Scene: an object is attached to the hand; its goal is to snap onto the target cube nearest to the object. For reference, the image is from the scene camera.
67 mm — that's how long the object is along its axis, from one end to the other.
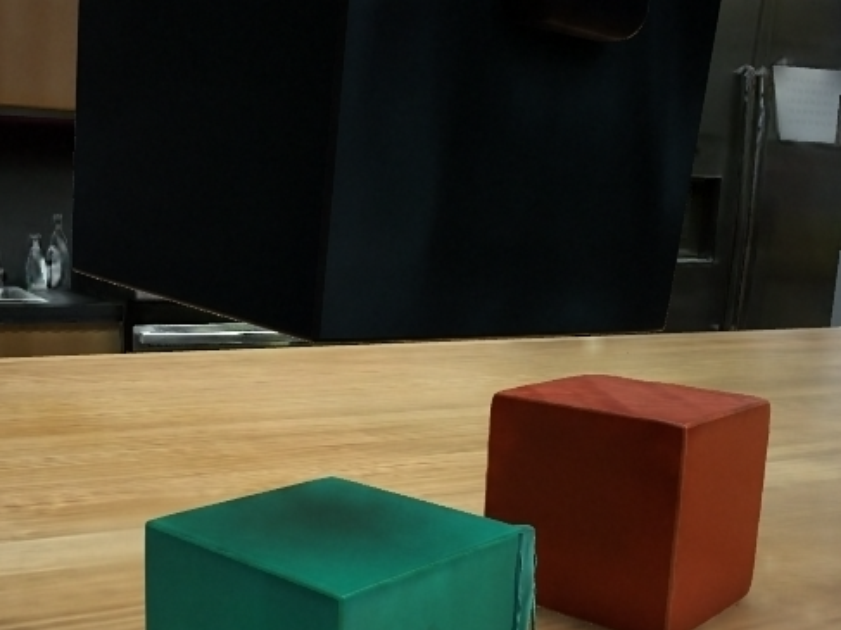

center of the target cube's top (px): (338, 522)
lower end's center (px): (355, 301)
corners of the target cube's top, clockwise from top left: (140, 519), (335, 472), (536, 526), (342, 597)
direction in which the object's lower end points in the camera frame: [-0.08, 0.97, 0.23]
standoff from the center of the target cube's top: 35 mm
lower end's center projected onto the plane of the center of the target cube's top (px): (348, 519)
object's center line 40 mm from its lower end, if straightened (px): (364, 29)

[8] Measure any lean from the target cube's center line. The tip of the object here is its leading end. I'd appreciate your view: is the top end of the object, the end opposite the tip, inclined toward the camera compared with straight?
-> Yes

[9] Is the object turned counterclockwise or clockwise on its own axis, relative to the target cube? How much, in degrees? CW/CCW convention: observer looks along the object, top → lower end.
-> clockwise, 8.4°

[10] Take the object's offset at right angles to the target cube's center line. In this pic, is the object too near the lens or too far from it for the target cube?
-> Too far

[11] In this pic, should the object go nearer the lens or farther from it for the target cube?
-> Nearer

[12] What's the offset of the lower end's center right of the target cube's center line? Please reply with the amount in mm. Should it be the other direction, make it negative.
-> 2
